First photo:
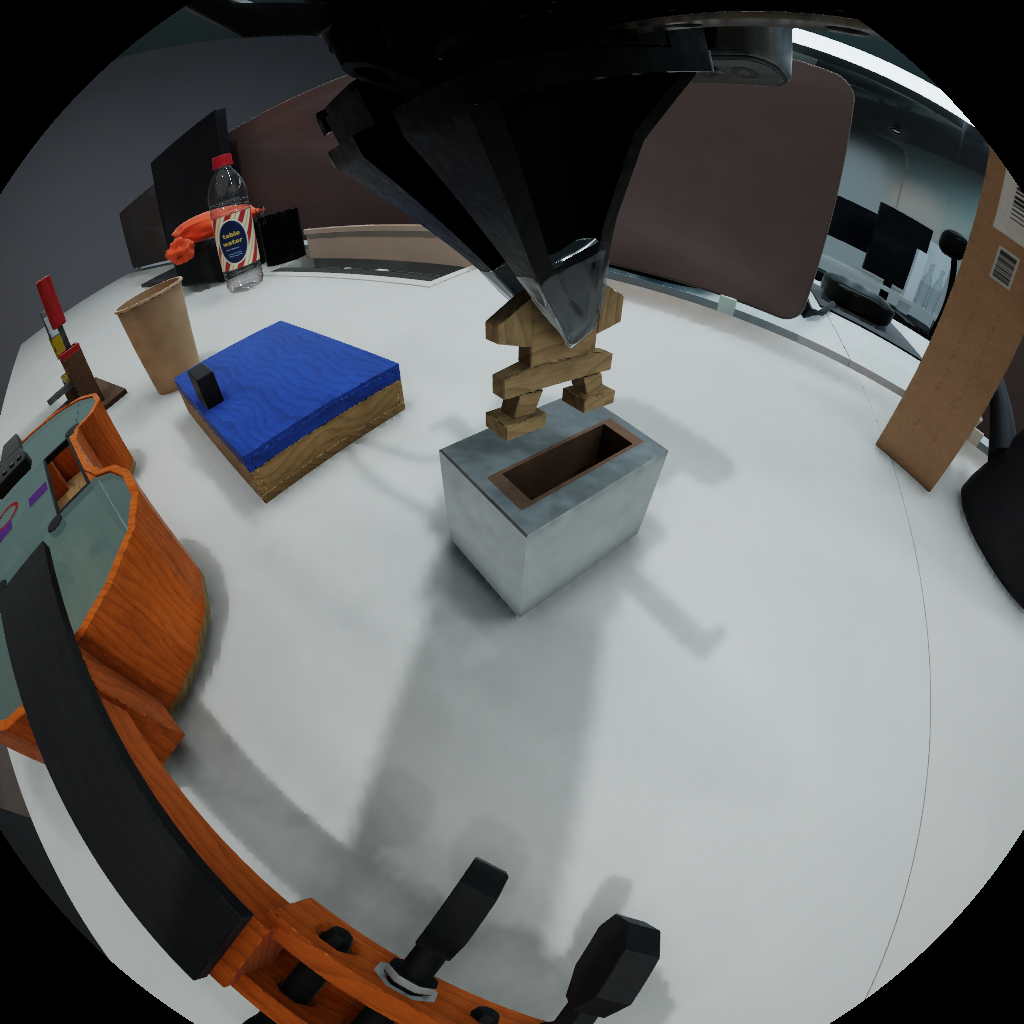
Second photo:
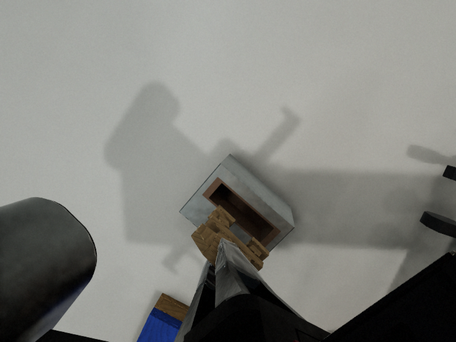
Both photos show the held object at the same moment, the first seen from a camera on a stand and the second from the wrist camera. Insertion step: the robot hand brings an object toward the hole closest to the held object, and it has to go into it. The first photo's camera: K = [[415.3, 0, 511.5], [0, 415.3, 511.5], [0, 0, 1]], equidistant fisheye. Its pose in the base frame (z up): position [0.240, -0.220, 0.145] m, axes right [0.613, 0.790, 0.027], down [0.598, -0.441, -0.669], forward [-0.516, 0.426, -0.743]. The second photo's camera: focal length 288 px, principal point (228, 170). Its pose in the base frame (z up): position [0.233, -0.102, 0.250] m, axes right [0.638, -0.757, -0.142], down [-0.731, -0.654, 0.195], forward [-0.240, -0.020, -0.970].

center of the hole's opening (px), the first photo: (572, 457)
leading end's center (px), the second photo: (239, 233)
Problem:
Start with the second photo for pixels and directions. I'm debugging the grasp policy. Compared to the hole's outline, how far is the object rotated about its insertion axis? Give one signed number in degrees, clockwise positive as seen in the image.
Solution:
2°
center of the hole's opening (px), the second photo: (241, 212)
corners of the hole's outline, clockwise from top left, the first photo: (501, 473), (603, 423), (632, 443), (531, 500)
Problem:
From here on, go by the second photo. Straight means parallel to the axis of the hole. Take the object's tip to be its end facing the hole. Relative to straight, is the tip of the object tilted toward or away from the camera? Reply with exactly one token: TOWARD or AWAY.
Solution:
TOWARD
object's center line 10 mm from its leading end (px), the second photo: (236, 239)
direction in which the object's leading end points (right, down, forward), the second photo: [0.24, -0.23, 0.94]
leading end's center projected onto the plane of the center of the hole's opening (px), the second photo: (241, 223)
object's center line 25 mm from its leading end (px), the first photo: (559, 340)
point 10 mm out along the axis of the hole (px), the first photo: (575, 434)
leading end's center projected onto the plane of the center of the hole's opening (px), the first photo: (549, 454)
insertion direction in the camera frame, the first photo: [-0.03, 0.67, 0.74]
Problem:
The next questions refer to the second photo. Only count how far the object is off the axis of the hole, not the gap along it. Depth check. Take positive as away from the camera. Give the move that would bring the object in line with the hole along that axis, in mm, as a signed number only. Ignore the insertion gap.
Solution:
-7.7
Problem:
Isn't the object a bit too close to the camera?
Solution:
No
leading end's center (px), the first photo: (554, 413)
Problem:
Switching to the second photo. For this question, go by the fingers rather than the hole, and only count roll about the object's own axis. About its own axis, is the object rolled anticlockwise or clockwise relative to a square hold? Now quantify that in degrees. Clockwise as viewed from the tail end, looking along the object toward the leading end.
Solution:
clockwise, 1°
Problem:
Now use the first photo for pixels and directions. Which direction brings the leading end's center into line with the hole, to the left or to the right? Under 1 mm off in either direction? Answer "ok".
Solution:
right
